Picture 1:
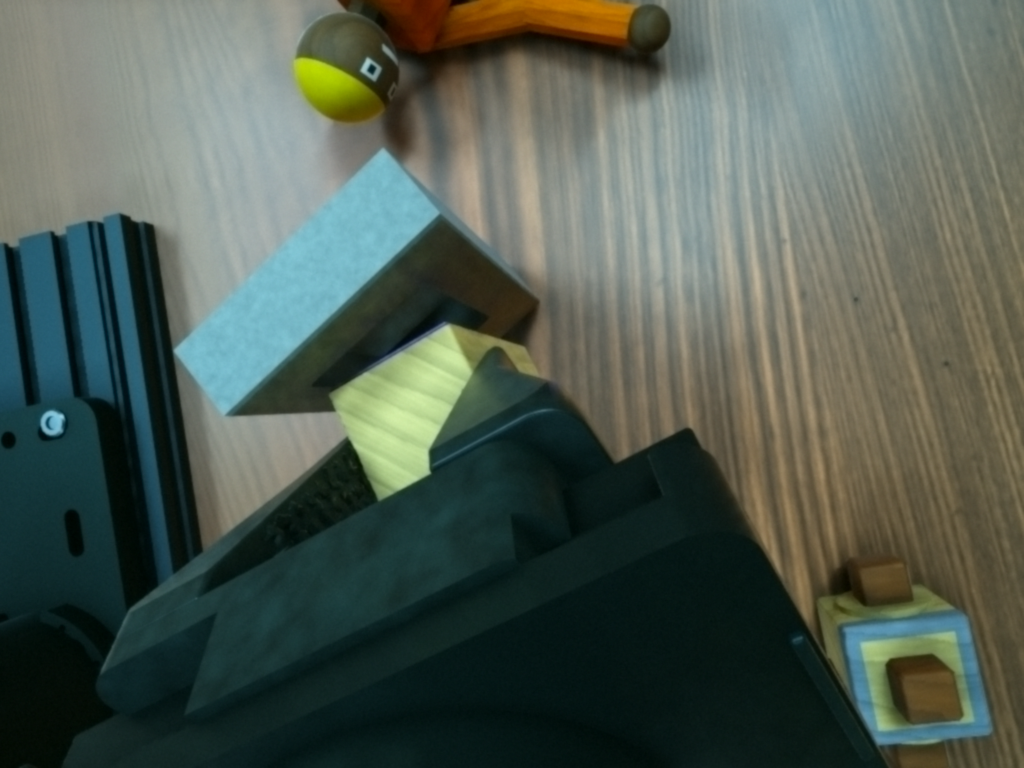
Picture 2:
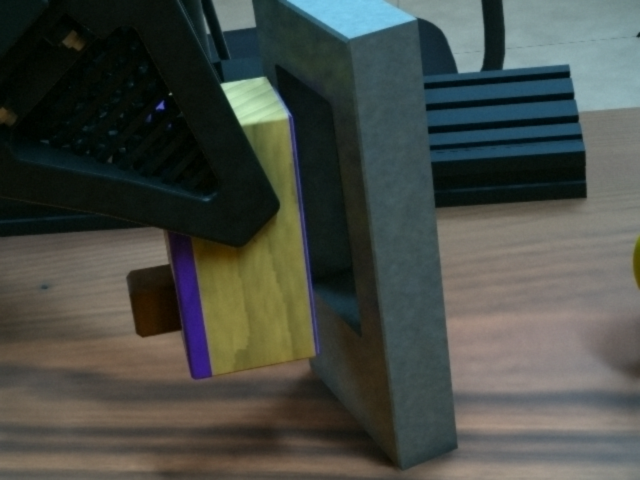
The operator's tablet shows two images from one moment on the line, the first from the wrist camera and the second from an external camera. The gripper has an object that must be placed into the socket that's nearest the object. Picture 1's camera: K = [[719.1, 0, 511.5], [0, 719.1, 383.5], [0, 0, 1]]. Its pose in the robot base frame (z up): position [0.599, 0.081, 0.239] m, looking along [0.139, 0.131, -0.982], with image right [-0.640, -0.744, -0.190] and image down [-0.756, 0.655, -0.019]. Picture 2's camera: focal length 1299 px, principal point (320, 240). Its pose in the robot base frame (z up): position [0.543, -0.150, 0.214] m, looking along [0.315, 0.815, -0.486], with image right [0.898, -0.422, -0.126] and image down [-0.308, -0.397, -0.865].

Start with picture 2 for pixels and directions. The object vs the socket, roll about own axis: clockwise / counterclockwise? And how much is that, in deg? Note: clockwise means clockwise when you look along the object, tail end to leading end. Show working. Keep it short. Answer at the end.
Across its leading end, its midline runs from (280, 93) to (307, 328)
Matched to the socket, that would run from (282, 96) to (306, 325)
So it's rolled about 3° counterclockwise
Answer: counterclockwise, 3°
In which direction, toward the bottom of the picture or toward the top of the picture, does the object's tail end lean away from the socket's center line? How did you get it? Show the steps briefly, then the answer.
Leading end at (294, 216)
30 mm back along its center line: (173, 237)
If it were straight, that would be at (181, 254)
The difference has a component of 18.4 px toward the top of the picture
At about 4.16 px/mm, that's 18.4 / 4.16 = 4.4 mm
Its tail end leans asin(4.4 / 30) = 8° that way, so its leading end points toward the bottom of the picture
Answer: up
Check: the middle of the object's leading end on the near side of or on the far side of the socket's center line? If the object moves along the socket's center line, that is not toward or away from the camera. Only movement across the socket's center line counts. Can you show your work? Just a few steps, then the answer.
Picture 2: leading end at (294, 216), socket at (318, 201)
Picture 1: leading end at (439, 364), socket at (414, 346)
Let g be the gap along the axis, d the offset away from picture 2's camera, and s the offset downward in picture 2
s ≈ 1.5 mm
In picture 2 it looks 6.7 mm out along the axis: 0.95 g + 0.32 d = 6.7
In picture 1 it looks 1.9 mm across the axis (right is positive): -0.76 d + 0.66 s = 1.9
Solving: g = 7.5 mm, d = -1.2 mm
Answer: near side
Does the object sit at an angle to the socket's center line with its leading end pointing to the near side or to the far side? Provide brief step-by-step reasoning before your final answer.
If it were straight, the object would be seen about 72° from end-on
It's seen about 83° from end-on
Its tail end leans 83 - 72 = 11° to the far side, so its leading end points to the near side
Answer: near side
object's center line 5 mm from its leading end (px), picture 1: (447, 381)
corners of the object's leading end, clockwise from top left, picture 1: (324, 391), (447, 318), (524, 344), (433, 394)
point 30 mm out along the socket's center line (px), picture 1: (490, 437)
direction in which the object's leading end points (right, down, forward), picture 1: [-0.45, -0.88, 0.15]
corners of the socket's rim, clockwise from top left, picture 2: (274, 61), (331, 102), (362, 340), (308, 284)
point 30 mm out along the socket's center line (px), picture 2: (206, 239)
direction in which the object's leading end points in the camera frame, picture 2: [0.97, -0.17, 0.14]
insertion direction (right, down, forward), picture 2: [0.90, -0.31, 0.32]
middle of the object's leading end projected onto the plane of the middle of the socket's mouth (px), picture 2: (322, 207)
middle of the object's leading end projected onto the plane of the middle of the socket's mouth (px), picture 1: (420, 341)
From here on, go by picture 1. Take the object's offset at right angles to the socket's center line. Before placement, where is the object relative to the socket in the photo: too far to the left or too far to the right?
It's too far to the right.
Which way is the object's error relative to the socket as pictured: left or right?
Right
